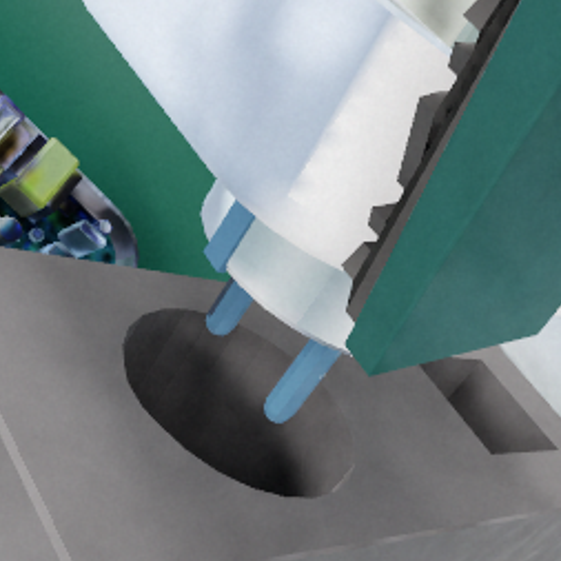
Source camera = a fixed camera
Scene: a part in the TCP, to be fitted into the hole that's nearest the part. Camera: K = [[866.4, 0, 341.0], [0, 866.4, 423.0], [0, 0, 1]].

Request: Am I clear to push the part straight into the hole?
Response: No. Shift the part 3 mm to the right and 3 mm nearer to the camera. Then push it straight in.
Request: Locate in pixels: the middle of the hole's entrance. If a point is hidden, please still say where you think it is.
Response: (245, 397)
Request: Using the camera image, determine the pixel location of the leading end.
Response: (242, 372)
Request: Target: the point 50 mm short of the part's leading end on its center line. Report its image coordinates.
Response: (439, 92)
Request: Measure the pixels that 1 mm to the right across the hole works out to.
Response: 6.6
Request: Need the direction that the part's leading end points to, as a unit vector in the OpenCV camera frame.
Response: [-0.56, 0.68, 0.47]
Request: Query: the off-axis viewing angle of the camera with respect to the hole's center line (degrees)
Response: 59 deg
